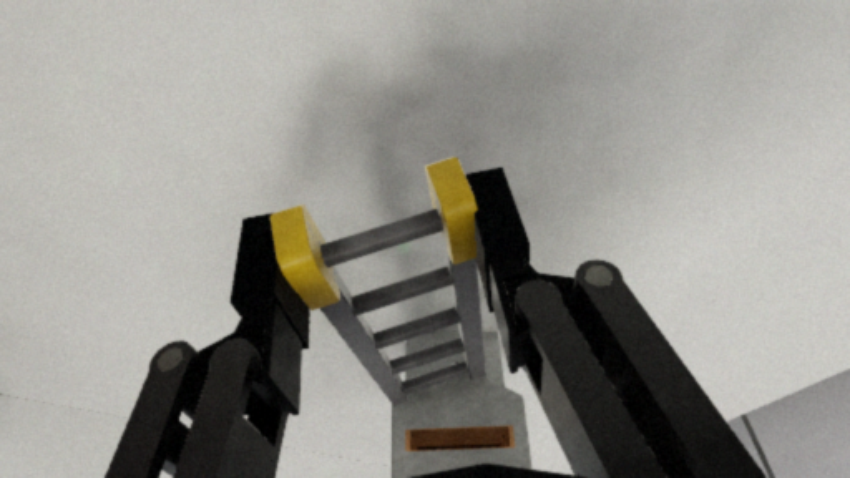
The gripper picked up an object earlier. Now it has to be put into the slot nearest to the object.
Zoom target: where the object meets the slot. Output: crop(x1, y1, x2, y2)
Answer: crop(270, 178, 570, 478)
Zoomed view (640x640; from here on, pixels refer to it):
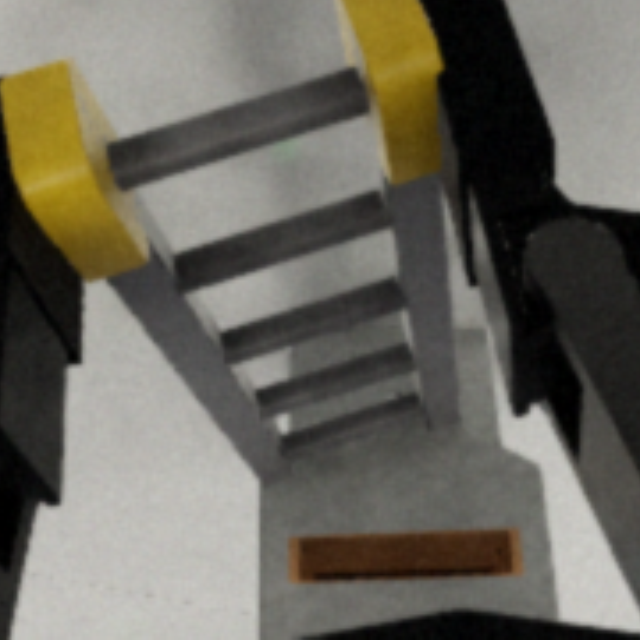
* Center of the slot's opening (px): (404, 555)
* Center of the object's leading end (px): (362, 448)
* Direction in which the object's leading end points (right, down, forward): [0.12, 0.51, 0.85]

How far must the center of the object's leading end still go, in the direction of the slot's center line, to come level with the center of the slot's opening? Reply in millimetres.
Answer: Unclear when looking along the axis: about 1 to 22 mm. A look from the side would help.
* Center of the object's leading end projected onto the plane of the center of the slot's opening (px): (363, 454)

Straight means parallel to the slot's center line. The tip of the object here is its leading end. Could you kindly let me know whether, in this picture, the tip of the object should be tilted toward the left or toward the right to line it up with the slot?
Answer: The tip should be tilted toward the left.

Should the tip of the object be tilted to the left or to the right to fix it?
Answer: The tip should be tilted to the left.

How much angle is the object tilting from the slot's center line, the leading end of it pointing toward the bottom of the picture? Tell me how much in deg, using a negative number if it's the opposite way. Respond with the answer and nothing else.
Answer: 0

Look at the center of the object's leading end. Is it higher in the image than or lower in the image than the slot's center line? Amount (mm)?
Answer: 17.3 mm higher

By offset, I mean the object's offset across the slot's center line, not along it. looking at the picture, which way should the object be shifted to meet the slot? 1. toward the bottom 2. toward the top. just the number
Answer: 1

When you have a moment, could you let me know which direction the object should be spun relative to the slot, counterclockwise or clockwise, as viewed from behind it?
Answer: Clockwise

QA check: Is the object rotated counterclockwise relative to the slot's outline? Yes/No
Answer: Yes

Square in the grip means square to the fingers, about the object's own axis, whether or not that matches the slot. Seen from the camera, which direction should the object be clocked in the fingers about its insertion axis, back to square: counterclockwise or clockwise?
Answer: clockwise

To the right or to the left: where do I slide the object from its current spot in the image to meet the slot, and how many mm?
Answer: To the right, 6.9 mm

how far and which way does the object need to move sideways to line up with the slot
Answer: 6.9 mm right
